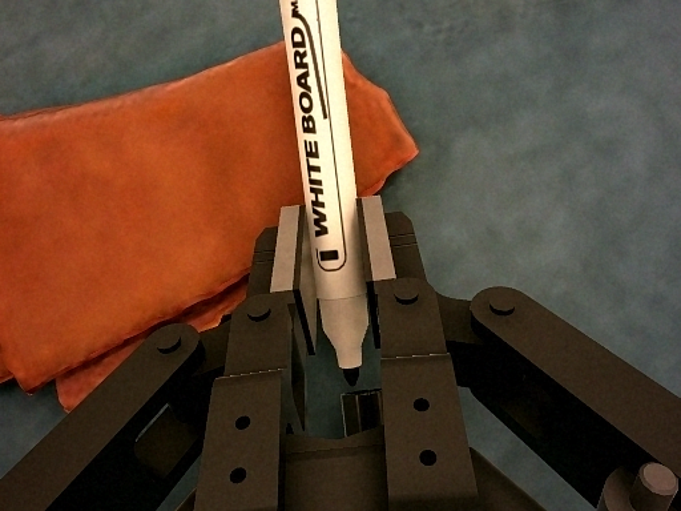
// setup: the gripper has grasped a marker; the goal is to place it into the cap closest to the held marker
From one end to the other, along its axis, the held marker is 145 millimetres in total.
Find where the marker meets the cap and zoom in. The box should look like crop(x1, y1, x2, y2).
crop(260, 250, 420, 410)
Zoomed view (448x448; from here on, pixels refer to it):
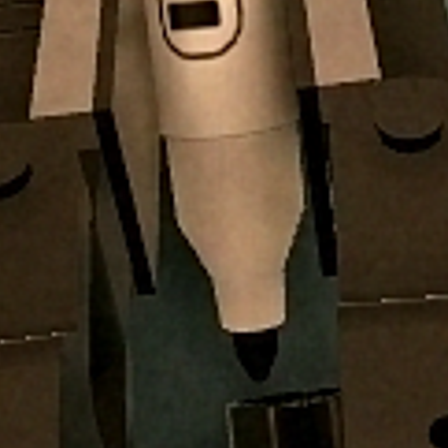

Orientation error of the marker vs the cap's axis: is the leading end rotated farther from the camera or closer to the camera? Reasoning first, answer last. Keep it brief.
If it were straight, the marker would be seen about 87° from end-on
It's seen about 71° from end-on
Its rear end leans 87 - 71 = 16° closer to the camera, so its leading end points farther from the camera
Answer: farther

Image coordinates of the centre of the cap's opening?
(295, 396)

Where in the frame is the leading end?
(259, 379)

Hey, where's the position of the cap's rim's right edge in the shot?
(357, 388)

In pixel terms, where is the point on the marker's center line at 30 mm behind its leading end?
(225, 85)

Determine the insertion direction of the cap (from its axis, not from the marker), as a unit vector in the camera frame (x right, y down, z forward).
[0.12, 0.98, -0.18]

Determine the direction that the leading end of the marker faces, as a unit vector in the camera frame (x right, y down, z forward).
[0.12, 0.99, 0.09]

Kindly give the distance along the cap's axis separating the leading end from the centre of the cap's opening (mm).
2.5 mm

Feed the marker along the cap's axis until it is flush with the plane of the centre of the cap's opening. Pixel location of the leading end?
(263, 405)

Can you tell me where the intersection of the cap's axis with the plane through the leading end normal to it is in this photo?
(292, 371)
